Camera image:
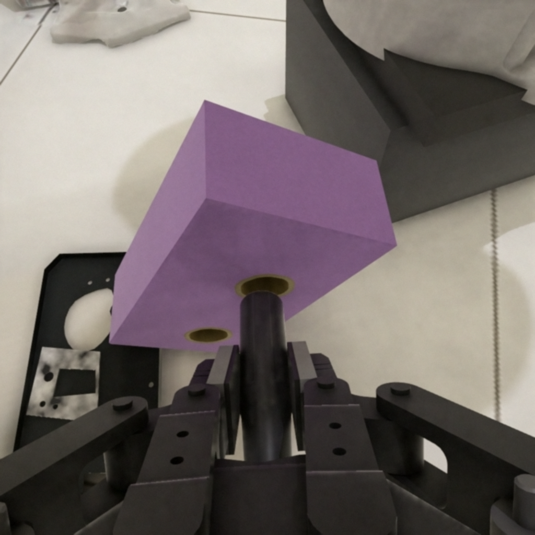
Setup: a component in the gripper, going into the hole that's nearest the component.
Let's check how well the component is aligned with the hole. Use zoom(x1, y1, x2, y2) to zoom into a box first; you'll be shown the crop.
zoom(120, 210, 380, 470)
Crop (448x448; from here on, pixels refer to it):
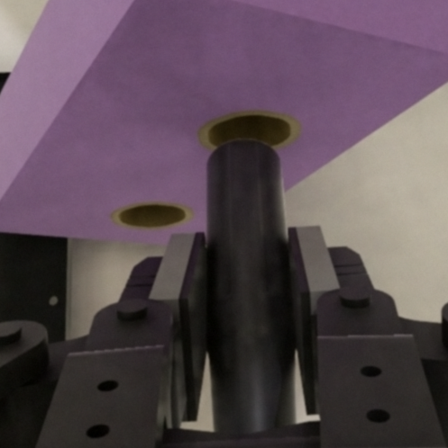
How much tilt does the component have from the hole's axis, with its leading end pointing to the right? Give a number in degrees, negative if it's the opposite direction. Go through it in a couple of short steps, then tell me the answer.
Leading end at (243, 155)
50 mm back along its center line: (252, 355)
If it were straight, that would be at (260, 374)
The difference has a component of 6.0 px to the left
At about 4.95 px/mm, that's 6.0 / 4.95 = 1.2 mm
Its rear end leans asin(1.2 / 50) = 1° that way, so its leading end points to the right
Answer: 1
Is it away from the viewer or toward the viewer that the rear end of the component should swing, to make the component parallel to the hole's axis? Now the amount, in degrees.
away, 16 deg
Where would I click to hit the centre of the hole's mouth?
(249, 134)
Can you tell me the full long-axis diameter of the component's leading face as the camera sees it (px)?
68 px
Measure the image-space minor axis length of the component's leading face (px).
42 px
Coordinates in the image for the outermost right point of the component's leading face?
(277, 153)
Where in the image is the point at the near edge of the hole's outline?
(248, 115)
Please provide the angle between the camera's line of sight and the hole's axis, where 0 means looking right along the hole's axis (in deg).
65 deg
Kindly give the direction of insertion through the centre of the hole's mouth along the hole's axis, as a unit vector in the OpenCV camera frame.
[-0.08, -0.88, 0.46]
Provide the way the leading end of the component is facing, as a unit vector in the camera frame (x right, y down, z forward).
[-0.04, -0.73, 0.69]
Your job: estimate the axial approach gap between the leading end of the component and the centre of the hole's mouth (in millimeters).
5.6 mm
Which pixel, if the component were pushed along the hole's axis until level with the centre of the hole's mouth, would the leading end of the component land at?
(241, 134)
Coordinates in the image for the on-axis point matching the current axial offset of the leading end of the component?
(251, 155)
